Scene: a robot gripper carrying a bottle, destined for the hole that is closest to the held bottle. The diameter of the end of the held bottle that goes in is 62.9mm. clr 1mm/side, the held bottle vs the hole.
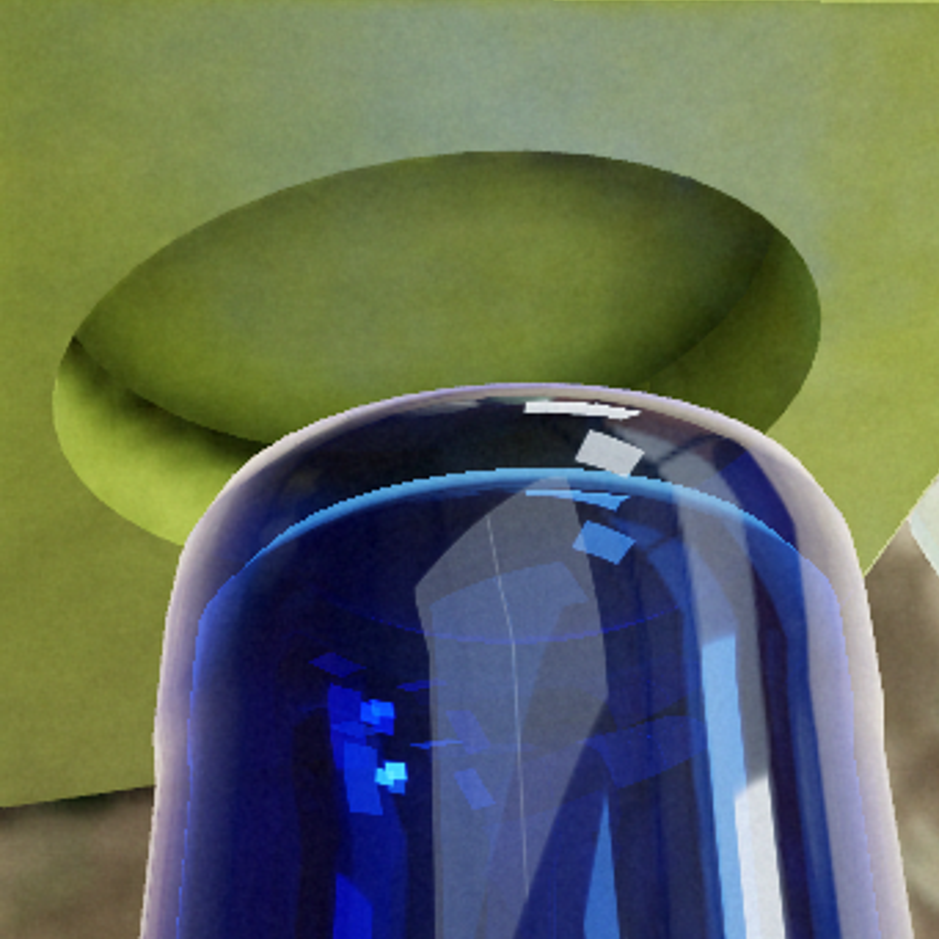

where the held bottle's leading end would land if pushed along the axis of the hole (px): (515, 483)
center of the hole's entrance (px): (461, 406)
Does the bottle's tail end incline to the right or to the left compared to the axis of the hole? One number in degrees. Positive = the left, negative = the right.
8
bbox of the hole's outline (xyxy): [54, 150, 819, 573]
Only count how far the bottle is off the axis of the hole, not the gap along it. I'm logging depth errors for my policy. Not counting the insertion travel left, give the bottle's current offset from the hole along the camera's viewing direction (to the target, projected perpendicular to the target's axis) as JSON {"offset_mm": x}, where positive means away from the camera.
{"offset_mm": 15.8}
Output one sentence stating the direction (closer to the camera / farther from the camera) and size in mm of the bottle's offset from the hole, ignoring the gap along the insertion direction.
The bottle is 15.8 mm farther from the camera.
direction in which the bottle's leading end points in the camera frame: [-0.09, -0.87, 0.48]
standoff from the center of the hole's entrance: 5.5 mm
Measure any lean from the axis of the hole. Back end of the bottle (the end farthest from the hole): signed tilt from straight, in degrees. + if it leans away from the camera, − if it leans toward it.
-2°
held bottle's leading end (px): (524, 532)
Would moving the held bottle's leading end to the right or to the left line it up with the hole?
left
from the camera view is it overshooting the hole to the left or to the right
to the right
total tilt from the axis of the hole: 9°
